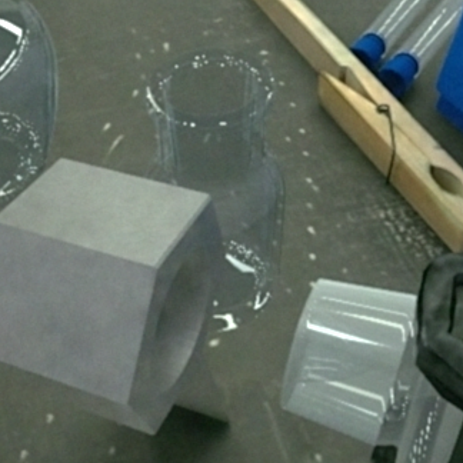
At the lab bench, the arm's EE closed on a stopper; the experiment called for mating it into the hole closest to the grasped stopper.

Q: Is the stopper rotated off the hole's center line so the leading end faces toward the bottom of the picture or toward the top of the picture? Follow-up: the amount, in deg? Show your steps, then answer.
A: Leading end at [301, 344]
10 mm back along its center line: [369, 363]
If it were straight, that would be at [369, 364]
The difference has a component of 0.9 px toward the top of the picture
At about 6.97 px/mm, that's 0.9 / 6.97 = 0.1 mm
Its back end leans asin(0.1 / 10) = 1° that way, so its leading end points toward the bottom of the picture
Answer: 1° down
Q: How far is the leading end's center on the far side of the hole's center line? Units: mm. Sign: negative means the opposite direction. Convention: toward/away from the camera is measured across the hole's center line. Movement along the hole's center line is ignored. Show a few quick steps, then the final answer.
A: Leading end at [301, 344], hole at [182, 321]
Gap along the axis ≈ 24.1 mm
Pushed straight in, it lands at [154, 299]
Its miss has a component of 33.0 px to the near side
Scale that way ≈ 1.76 px/mm
Offset = 33.0 / 1.76 = 18.8 mm
Answer: -18.8
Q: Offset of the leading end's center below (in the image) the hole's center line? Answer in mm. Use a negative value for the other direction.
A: -2.1
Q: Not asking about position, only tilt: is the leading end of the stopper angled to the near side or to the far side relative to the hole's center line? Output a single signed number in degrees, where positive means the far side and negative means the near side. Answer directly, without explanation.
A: 0
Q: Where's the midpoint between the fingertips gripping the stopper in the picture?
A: [402, 449]
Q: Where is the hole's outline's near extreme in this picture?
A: [159, 314]
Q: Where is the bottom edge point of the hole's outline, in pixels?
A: [160, 393]
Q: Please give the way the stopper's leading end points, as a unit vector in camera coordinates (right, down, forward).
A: [-0.91, -0.28, 0.32]
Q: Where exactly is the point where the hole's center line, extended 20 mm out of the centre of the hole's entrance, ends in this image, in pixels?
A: [288, 353]
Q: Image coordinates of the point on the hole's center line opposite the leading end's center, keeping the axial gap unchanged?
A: [311, 360]
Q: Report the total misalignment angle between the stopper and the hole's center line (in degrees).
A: 1
